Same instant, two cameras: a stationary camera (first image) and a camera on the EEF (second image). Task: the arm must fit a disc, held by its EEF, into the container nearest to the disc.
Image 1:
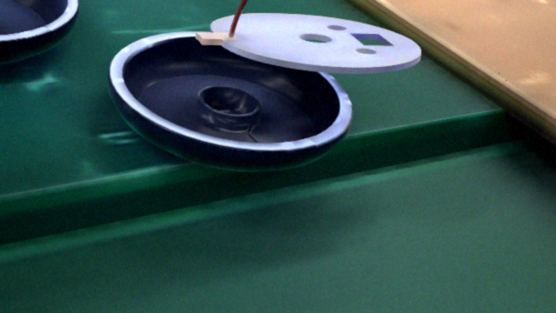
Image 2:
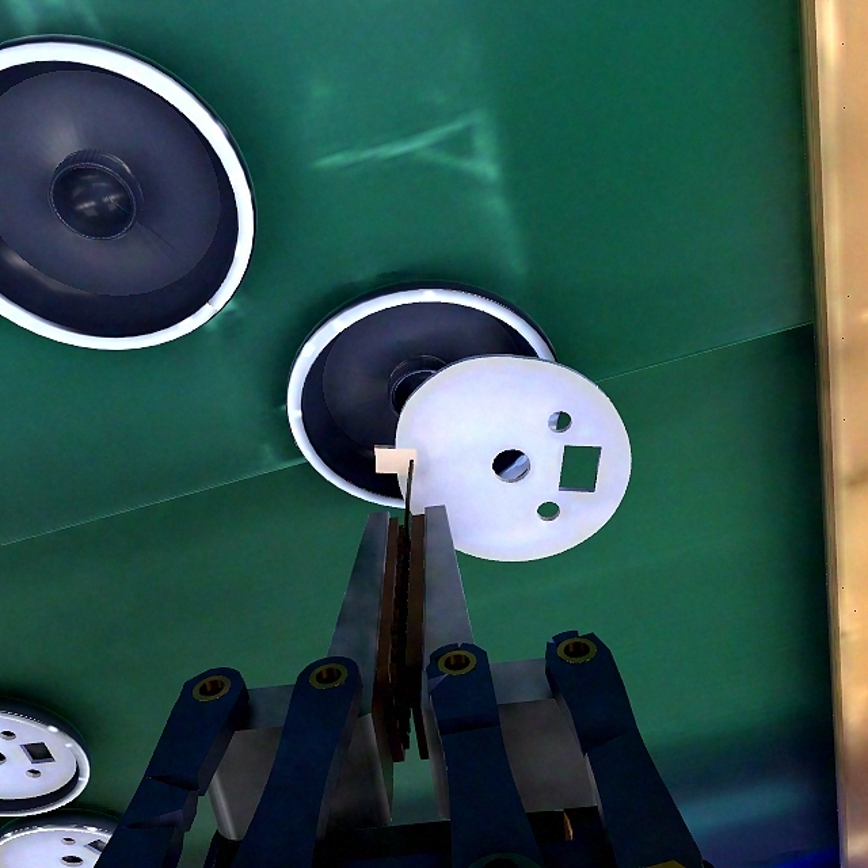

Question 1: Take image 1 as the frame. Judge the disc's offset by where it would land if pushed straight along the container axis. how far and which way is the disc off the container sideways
17.5 mm right
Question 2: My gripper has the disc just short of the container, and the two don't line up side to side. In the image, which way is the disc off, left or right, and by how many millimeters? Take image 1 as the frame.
Right, 17.5 mm
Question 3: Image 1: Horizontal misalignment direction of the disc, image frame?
right
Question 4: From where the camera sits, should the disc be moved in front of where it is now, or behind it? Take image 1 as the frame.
in front
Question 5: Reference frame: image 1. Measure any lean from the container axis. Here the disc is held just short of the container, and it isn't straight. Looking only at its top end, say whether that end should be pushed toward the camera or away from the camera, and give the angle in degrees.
Toward the camera, 9°
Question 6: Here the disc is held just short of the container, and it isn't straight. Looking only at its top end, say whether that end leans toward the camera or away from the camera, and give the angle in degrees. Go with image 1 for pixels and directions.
Away from the camera, 9°
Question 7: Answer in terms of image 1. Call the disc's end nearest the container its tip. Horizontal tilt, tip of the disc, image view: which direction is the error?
Right
